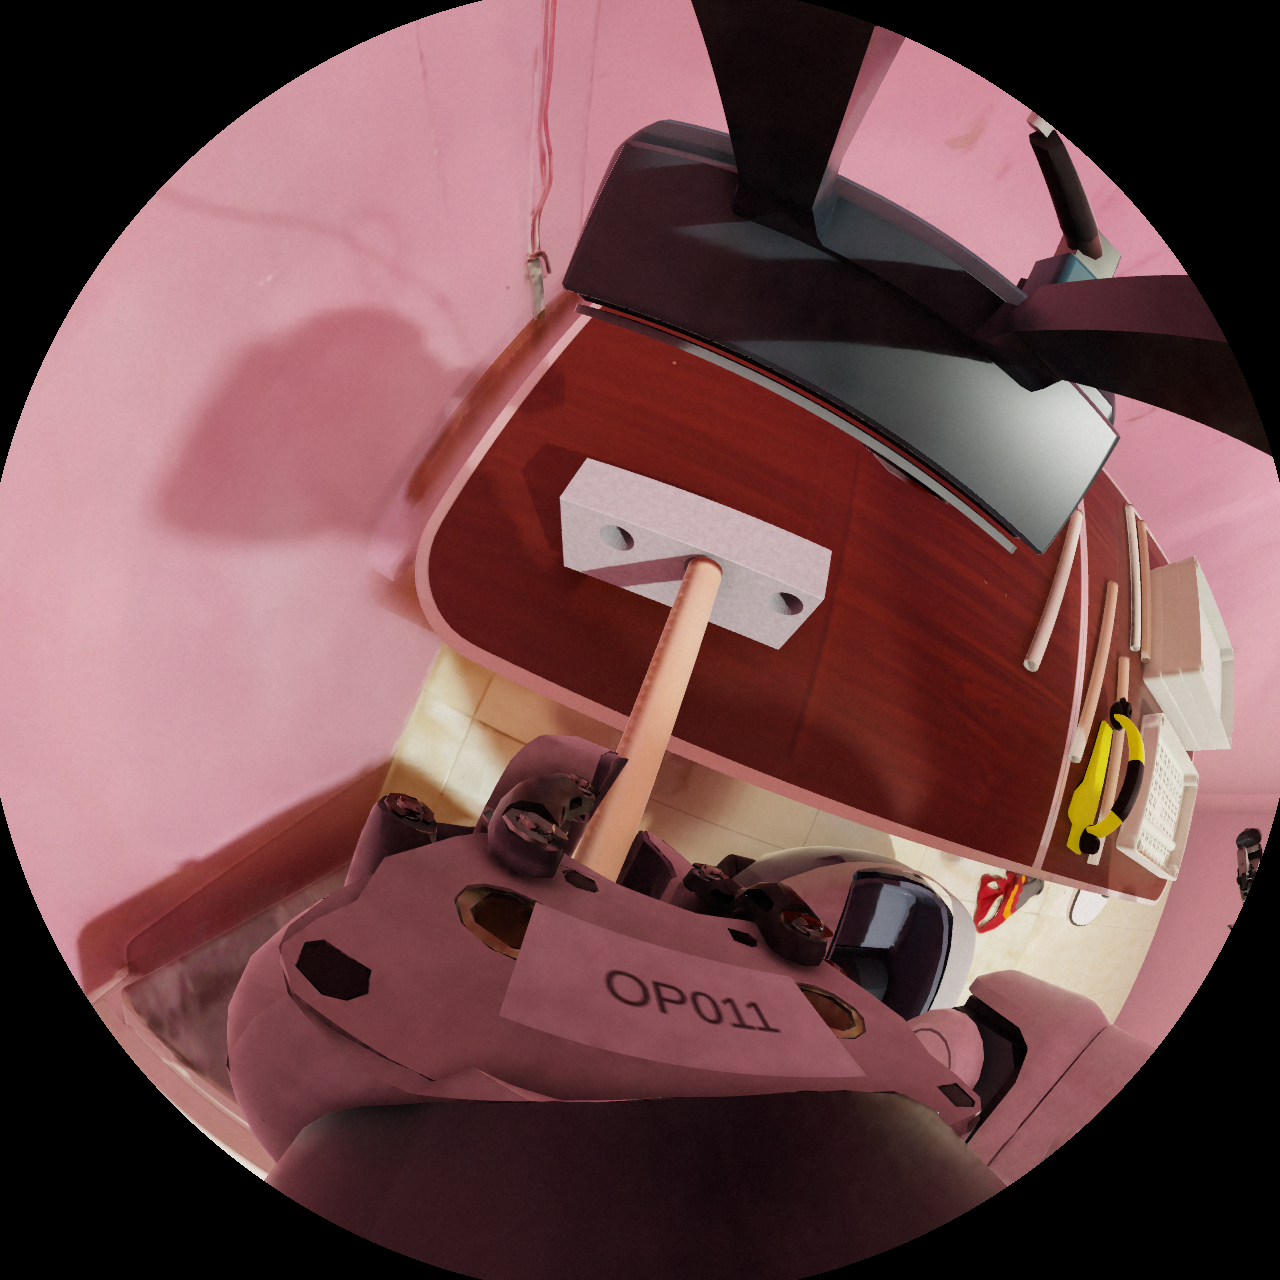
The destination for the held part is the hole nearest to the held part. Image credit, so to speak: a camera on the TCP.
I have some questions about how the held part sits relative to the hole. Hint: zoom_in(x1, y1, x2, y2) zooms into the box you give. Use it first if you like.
zoom_in(600, 520, 760, 680)
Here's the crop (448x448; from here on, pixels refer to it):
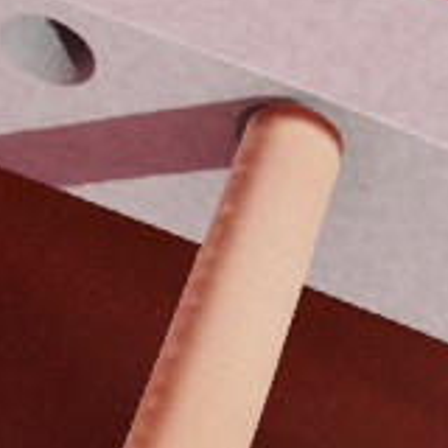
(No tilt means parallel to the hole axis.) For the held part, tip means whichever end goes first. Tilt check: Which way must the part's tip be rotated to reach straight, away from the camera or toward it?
The tip must be rotated 6° toward the camera.
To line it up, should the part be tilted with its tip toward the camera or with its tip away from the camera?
Tilt it 6° with its tip toward the camera.
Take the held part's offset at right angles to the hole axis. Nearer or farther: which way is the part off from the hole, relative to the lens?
Nearer
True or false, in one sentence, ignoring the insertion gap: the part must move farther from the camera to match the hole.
True, it must move farther from the camera.
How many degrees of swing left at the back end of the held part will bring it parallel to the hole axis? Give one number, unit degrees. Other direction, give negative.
1
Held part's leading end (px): (295, 139)
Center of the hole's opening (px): (284, 140)
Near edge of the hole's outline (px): (295, 109)
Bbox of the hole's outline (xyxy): [233, 104, 335, 174]
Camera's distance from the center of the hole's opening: 20.3 cm
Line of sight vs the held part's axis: 48°
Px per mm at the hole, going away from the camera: 3.7
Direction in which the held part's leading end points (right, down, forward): [0.33, -0.79, 0.52]
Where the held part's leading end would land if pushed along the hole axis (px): (300, 125)
